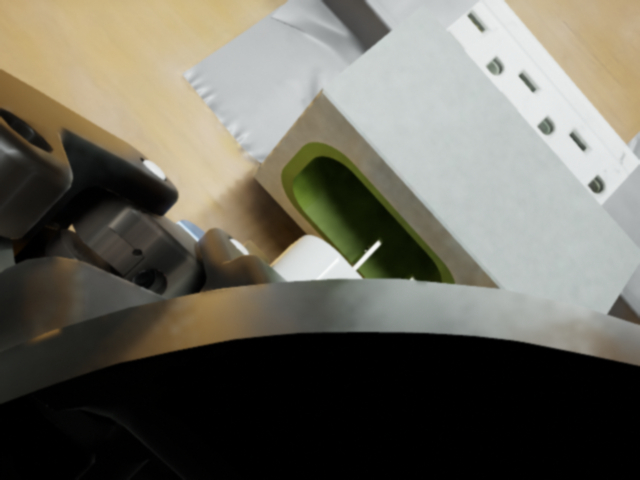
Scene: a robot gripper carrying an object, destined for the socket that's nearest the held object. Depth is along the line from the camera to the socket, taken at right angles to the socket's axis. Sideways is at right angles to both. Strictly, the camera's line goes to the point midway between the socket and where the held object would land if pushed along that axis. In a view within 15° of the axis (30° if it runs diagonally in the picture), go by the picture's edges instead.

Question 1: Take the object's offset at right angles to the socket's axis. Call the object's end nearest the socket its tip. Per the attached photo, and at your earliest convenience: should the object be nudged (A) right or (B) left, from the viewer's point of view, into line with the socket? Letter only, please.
B
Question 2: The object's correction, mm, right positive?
-10.5 mm
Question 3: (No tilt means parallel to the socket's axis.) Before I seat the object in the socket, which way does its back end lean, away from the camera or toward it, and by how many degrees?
Away from the camera, by 5 degrees.
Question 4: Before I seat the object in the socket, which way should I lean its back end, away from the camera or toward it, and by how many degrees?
Toward the camera, by 5 degrees.
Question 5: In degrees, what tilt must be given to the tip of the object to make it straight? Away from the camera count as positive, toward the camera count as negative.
+5°
